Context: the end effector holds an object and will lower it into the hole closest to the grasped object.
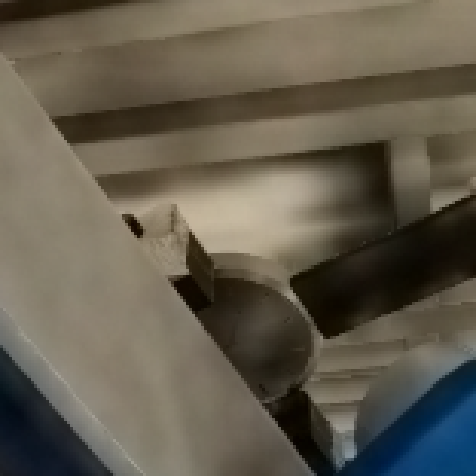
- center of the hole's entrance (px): (245, 247)
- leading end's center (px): (235, 320)
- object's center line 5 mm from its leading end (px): (232, 335)
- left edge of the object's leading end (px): (151, 308)
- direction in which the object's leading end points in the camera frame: [0.19, -0.43, 0.88]
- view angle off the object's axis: 37.5 degrees
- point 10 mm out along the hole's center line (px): (243, 271)
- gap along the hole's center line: 31.3 mm
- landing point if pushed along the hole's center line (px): (245, 238)

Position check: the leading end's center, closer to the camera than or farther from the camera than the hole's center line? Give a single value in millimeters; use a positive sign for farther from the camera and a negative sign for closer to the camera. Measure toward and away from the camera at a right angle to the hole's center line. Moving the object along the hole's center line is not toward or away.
-2.2

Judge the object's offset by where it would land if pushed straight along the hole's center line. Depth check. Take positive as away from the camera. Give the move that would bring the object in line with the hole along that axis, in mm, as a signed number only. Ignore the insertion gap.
+2.2

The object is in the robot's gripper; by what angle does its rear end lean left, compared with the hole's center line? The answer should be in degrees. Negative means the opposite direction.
2.3
